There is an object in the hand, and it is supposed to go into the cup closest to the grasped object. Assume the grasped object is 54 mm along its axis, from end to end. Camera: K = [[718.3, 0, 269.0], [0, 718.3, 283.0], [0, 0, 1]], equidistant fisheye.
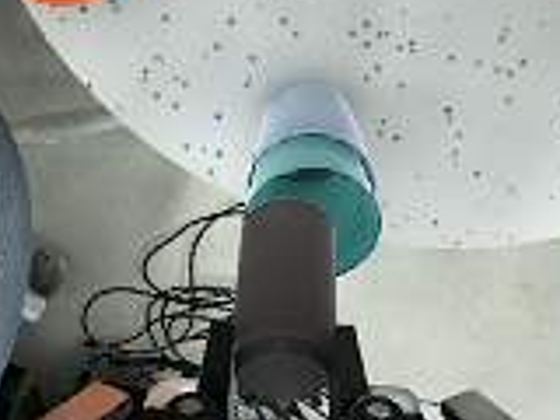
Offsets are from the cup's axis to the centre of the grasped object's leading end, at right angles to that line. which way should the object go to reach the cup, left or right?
right

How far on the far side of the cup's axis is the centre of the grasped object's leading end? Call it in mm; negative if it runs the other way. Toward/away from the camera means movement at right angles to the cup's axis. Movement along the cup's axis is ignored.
-19.6

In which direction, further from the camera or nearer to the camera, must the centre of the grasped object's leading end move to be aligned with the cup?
Further

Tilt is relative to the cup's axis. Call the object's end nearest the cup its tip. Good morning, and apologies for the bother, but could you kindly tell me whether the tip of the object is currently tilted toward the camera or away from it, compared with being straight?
Toward

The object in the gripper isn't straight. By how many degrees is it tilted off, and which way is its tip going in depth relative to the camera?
12.9°, tip toward the camera
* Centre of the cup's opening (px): [312, 227]
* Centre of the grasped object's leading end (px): [288, 223]
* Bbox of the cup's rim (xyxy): [246, 170, 377, 278]
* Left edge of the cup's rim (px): [246, 229]
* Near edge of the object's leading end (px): [286, 193]
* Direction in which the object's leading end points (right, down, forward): [0.05, -0.78, 0.63]
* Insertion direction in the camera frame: [0.02, -0.62, 0.79]
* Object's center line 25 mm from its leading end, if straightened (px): [289, 274]
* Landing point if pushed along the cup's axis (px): [288, 178]
